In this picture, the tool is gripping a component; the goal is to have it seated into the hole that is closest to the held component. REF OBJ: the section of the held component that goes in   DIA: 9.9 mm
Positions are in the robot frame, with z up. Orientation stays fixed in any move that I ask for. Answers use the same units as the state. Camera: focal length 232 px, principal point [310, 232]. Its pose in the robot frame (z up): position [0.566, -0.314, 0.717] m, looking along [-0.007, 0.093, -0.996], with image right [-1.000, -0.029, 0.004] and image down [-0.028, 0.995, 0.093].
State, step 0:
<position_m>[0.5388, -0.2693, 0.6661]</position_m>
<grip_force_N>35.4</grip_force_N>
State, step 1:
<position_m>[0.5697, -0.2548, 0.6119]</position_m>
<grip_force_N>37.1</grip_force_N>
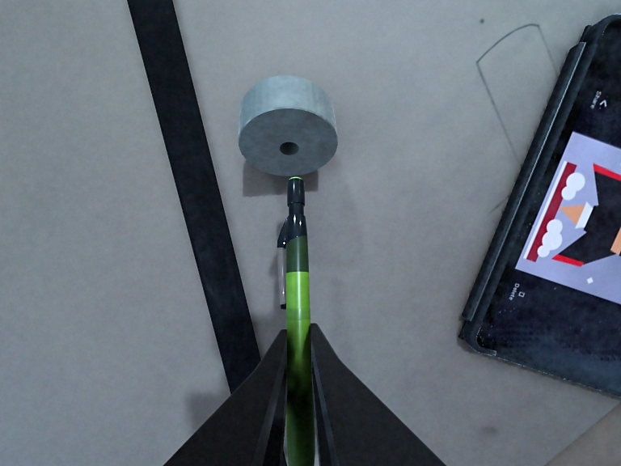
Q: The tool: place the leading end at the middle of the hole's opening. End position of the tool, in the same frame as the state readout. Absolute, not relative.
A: [0.5742, -0.2730, 0.6058]
